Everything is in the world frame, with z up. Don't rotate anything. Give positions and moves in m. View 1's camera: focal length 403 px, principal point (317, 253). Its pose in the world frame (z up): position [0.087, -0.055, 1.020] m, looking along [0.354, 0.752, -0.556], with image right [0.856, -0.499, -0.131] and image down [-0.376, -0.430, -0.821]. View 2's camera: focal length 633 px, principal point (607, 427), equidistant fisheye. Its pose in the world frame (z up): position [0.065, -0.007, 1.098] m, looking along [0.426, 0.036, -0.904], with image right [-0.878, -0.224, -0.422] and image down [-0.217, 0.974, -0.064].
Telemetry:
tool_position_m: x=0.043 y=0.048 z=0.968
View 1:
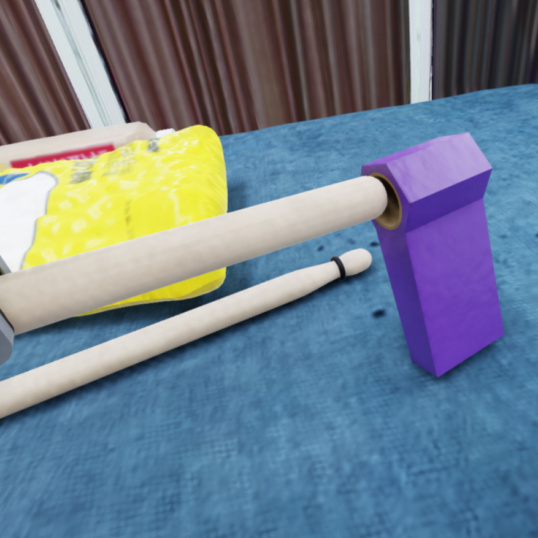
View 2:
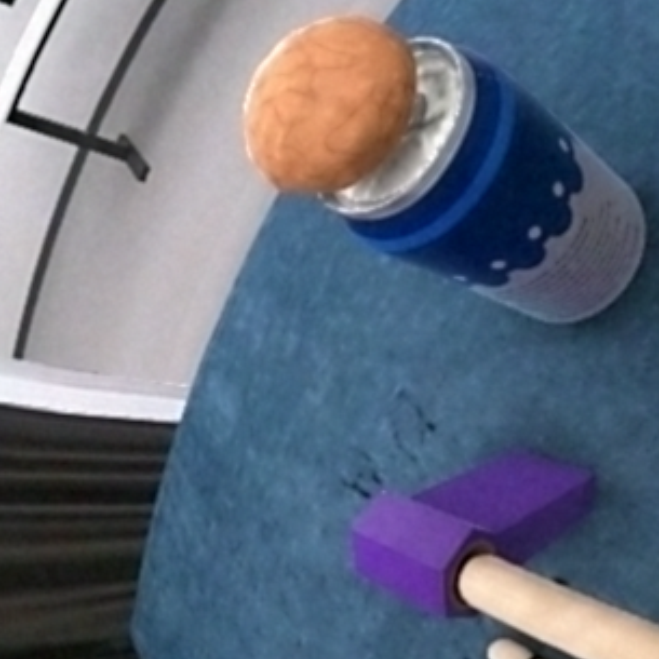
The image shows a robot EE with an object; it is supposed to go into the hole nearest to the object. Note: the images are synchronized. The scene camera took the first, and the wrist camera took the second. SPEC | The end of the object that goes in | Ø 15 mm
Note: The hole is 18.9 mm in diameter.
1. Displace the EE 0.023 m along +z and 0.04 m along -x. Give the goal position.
x=0.003 y=0.048 z=0.991
